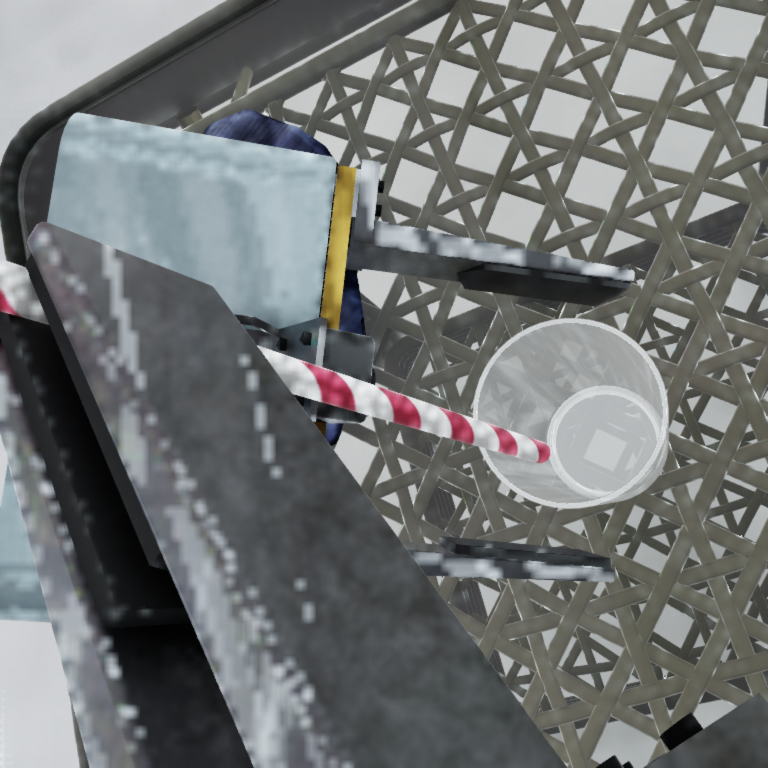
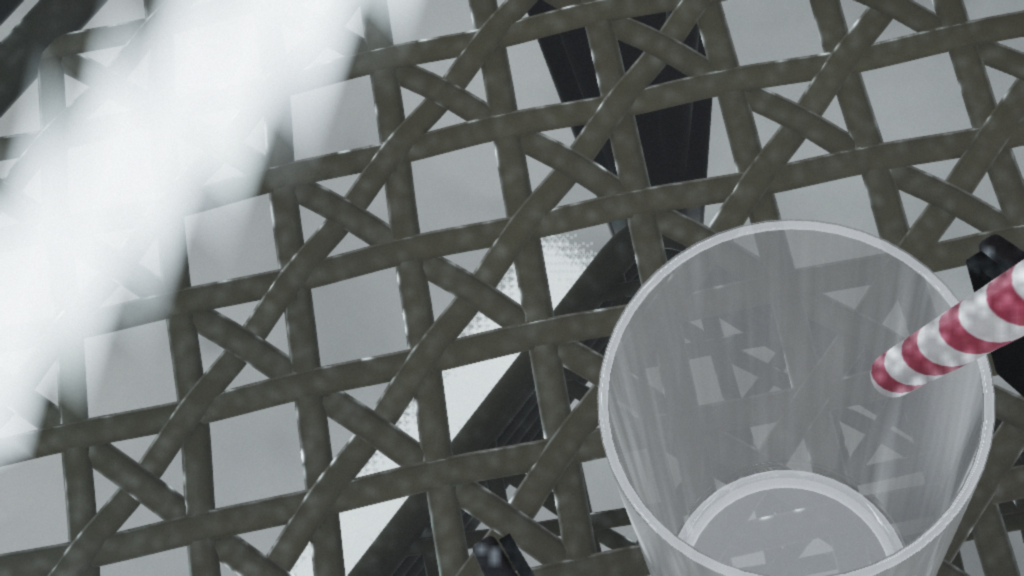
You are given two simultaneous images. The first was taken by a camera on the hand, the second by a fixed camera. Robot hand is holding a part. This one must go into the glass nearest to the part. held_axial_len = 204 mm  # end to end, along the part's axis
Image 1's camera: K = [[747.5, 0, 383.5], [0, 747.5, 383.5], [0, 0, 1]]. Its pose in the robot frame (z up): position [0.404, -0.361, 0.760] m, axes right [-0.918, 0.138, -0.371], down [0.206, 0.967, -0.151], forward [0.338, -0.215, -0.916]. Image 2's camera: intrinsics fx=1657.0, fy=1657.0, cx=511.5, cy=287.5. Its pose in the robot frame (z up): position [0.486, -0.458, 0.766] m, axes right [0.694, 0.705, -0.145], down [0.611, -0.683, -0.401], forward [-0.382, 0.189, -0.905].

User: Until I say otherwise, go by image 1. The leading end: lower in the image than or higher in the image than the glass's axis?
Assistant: lower

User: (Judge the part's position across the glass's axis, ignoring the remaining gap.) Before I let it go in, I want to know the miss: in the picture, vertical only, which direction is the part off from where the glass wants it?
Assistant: Down
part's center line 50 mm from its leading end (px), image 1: [450, 424]
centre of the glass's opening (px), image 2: [792, 394]
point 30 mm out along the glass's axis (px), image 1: [549, 398]
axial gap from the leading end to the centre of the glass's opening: 3.0 mm

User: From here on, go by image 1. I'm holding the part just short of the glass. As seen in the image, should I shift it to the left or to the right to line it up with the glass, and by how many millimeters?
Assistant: To the right, 7.5 mm

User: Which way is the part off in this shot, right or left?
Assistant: It's off to the left.
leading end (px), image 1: [540, 452]
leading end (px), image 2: [893, 374]
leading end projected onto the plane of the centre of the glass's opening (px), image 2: [891, 382]
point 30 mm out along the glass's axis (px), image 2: [794, 315]
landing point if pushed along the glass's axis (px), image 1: [541, 453]

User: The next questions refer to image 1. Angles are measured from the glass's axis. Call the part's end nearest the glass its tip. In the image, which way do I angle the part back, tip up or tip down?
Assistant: Tip up

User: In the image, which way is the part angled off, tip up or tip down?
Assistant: Tip down
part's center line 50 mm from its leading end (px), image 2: [970, 330]
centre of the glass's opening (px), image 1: [565, 411]
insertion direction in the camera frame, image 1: [0.37, 0.15, 0.92]

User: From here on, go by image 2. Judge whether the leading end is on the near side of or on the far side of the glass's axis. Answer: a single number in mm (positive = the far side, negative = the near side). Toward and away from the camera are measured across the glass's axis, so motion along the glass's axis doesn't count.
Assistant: +3.6

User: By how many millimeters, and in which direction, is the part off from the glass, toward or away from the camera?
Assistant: 3.6 mm away from the camera
